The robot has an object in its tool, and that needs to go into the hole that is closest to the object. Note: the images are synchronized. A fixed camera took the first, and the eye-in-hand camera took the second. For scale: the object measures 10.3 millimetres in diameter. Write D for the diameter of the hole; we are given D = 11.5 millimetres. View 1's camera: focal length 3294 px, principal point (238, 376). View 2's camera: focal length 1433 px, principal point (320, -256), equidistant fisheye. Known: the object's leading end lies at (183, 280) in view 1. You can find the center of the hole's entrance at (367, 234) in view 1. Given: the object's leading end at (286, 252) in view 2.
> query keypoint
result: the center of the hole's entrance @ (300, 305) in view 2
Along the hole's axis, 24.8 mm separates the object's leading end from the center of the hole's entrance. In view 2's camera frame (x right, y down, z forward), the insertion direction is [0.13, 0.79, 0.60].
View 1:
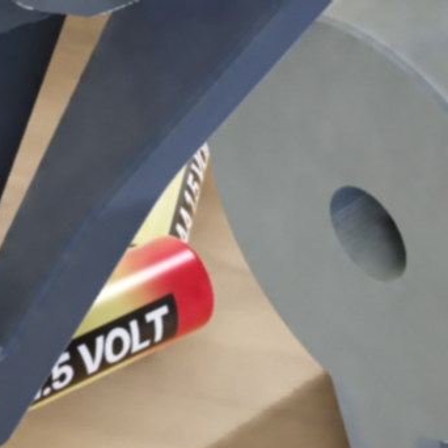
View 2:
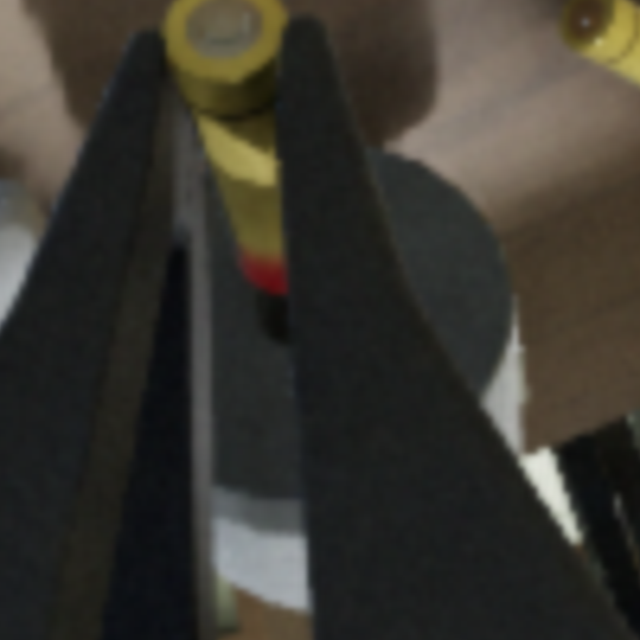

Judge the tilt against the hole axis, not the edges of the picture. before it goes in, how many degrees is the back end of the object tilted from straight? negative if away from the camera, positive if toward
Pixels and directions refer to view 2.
+8°
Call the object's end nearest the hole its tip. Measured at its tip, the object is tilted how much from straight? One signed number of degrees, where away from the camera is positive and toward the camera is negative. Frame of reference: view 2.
+8°
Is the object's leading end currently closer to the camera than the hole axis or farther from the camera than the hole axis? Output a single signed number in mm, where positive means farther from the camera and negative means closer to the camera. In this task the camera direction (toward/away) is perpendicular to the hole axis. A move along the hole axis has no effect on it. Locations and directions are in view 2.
-8.2
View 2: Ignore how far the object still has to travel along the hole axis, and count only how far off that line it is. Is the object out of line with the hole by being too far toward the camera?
Yes
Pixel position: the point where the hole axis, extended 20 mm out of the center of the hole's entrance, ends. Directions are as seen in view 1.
(229, 323)
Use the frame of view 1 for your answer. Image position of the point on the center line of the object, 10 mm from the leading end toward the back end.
(106, 316)
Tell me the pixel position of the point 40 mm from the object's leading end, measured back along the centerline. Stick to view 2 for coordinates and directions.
(230, 48)
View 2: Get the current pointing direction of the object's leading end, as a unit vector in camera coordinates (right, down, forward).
[0.10, 0.71, 0.70]
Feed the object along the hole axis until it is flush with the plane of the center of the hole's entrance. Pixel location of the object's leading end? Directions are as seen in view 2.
(317, 360)
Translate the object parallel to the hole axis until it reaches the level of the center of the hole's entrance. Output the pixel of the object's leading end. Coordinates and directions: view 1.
(358, 170)
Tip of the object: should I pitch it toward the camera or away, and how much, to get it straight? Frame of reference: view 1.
Toward, 5°
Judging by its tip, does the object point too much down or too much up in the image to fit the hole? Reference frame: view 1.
down
